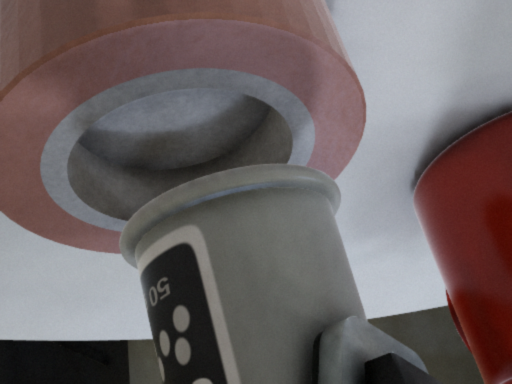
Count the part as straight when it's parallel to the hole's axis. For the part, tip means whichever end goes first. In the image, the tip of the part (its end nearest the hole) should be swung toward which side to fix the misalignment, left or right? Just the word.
right

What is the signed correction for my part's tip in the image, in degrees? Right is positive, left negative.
2°

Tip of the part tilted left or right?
Left

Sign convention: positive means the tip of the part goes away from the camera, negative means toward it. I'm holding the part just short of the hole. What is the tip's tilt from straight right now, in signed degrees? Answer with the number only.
-6

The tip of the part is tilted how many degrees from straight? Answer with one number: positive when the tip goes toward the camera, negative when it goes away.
+6°

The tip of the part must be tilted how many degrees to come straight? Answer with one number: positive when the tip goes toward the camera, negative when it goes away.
-6°

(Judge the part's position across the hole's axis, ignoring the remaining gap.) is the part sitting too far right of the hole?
yes

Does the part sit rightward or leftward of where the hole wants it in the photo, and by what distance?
Rightward, 7.4 mm

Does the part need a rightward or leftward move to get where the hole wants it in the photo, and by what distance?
Leftward, 7.4 mm
